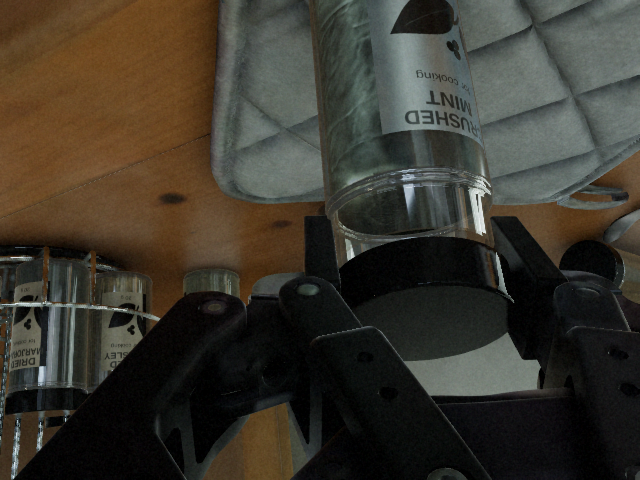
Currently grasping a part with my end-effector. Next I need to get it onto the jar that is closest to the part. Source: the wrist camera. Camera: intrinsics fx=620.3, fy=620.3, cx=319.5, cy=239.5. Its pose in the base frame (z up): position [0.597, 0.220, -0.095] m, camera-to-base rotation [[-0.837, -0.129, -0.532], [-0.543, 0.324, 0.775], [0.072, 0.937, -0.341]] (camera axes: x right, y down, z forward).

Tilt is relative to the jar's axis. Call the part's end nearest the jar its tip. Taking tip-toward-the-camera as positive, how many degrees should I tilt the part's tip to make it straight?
13 degrees
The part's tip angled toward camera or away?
away
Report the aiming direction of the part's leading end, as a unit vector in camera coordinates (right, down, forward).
[-0.04, -0.84, 0.54]
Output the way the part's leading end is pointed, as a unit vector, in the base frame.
[-0.15, 0.16, -0.98]
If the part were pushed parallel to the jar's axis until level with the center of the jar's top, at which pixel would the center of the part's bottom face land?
(415, 256)
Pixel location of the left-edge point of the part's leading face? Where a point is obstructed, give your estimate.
(331, 294)
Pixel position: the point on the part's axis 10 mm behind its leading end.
(423, 319)
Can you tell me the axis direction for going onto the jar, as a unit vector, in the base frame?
[0.00, 0.00, -1.00]
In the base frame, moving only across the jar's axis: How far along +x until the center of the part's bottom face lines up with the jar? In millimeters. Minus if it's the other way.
0.6
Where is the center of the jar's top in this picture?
(414, 255)
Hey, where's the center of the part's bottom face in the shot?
(418, 283)
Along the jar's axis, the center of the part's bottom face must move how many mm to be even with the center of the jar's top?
7.2 mm
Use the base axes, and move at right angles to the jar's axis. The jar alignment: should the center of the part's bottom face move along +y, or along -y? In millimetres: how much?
0.5 mm -y
